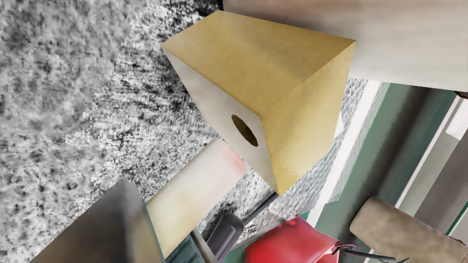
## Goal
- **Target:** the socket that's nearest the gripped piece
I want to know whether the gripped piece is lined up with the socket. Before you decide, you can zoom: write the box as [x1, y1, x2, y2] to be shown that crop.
[80, 3, 340, 263]
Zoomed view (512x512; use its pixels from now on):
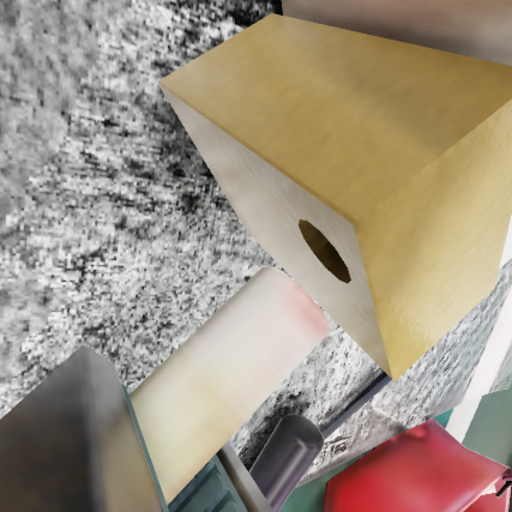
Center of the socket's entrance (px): (323,251)
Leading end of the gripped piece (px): (300,294)
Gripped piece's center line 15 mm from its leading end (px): (219,376)
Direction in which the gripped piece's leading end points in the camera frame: [0.70, -0.68, 0.23]
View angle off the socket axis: 75.7 degrees
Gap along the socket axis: 10.4 mm
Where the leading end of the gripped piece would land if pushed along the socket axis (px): (356,249)
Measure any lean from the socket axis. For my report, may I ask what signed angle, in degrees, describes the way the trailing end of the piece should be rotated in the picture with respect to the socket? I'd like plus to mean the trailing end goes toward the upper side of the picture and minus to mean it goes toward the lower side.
+6.2°
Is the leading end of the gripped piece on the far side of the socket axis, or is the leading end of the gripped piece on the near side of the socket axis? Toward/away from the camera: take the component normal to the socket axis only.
Near side
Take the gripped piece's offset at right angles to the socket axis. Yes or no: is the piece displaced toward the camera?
Yes
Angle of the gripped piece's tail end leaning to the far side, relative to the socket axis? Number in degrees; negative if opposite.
-1.1
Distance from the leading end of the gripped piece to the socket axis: 15.7 mm
